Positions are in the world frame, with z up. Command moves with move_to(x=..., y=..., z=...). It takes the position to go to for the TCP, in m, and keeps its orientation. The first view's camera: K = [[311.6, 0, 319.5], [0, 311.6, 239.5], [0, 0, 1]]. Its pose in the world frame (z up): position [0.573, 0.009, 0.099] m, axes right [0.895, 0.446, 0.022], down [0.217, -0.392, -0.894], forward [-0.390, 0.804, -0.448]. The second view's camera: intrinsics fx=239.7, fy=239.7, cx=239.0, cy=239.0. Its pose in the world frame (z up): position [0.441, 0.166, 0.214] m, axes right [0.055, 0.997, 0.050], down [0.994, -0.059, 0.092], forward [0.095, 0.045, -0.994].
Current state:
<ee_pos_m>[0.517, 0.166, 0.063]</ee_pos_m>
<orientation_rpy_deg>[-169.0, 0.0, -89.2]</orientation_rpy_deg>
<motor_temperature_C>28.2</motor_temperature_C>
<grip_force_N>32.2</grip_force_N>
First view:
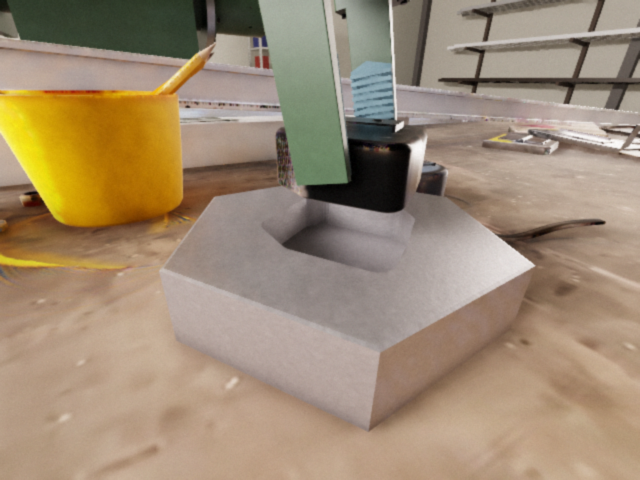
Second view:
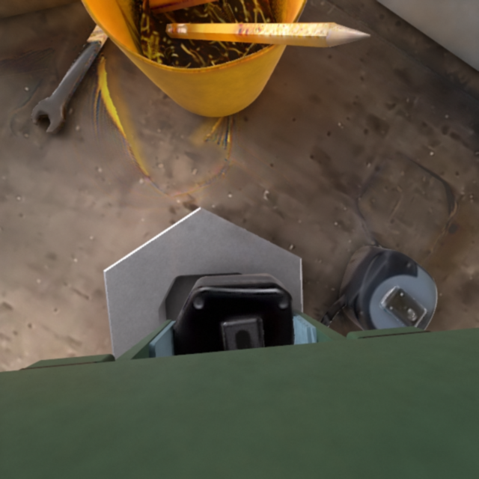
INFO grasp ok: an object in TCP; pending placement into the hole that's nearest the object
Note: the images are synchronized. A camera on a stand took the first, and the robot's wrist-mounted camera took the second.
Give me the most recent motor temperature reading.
28.2 C
